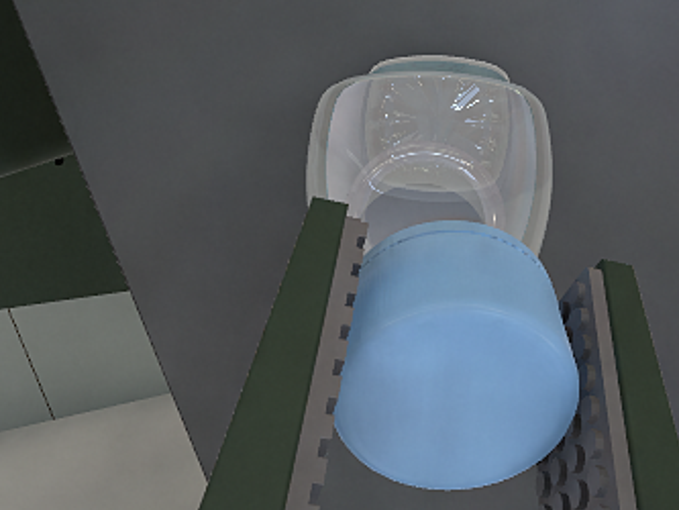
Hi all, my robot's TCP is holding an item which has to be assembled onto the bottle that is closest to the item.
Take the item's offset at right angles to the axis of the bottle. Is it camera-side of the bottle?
No.

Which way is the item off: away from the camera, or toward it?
away

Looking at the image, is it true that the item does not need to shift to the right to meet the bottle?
Yes

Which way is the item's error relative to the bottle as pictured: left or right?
Right

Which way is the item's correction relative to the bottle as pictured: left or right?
Left

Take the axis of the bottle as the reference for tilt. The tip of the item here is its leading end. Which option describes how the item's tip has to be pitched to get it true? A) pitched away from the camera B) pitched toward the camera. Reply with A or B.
A

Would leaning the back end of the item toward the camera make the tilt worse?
No

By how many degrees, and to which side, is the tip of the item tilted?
4° to the left

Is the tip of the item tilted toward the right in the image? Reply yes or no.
no
